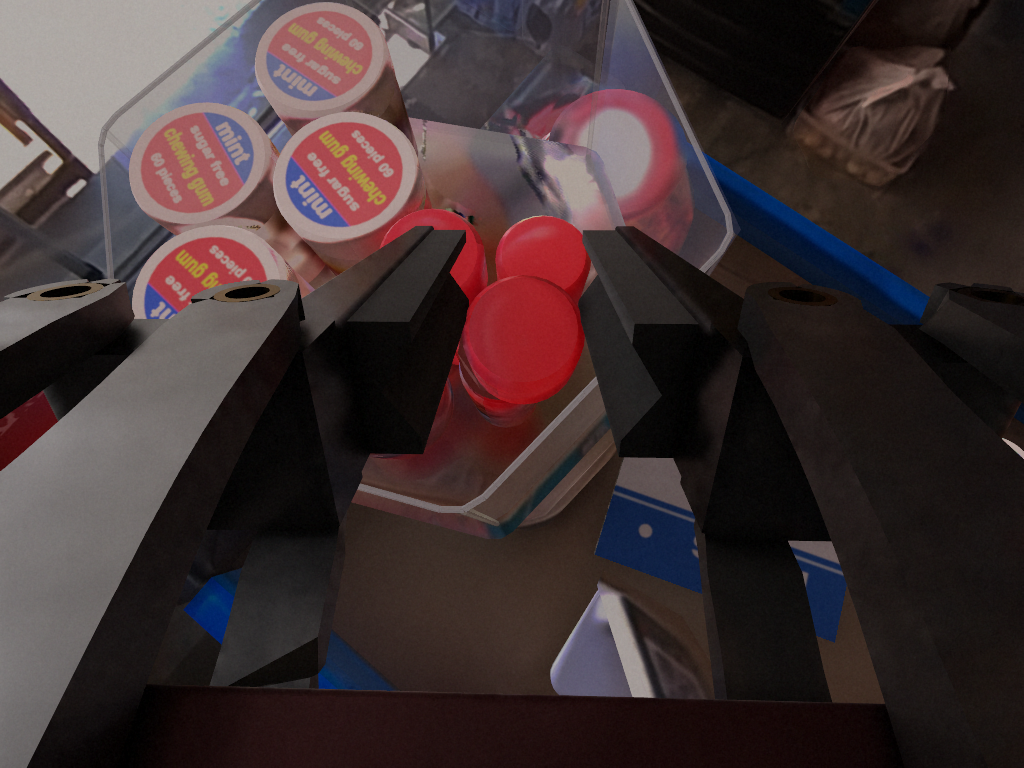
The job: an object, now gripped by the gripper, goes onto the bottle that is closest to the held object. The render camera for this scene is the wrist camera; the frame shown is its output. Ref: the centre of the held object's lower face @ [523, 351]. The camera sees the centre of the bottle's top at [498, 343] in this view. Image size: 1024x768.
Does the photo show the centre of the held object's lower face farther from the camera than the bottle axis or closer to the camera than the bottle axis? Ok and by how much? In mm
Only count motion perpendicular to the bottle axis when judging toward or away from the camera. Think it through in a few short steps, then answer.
Bottom at [523, 351], bottle at [498, 343]
Gap along the axis ≈ 8.6 mm
Pushed straight on, it lands at [522, 359]
Its miss has a component of 16.7 px closer to the camera
Scale that way ≈ 3.38 px/mm
Offset = 16.7 / 3.38 = 4.9 mm
=> closer, 4.9 mm
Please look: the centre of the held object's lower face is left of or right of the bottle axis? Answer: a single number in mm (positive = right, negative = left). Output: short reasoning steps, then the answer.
Bottom at [523, 351], bottle at [498, 343]
Gap along the axis ≈ 8.6 mm
Pushed straight on, it lands at [522, 359]
Its miss has a component of 23.5 px right
Scale that way ≈ 3.5 px/mm
Offset = 23.5 / 3.5 = 6.7 mm
=> 6.7
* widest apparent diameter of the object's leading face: 108 px
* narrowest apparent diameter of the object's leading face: 103 px
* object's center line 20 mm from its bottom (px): [523, 327]
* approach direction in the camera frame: [0.01, 0.20, 0.98]
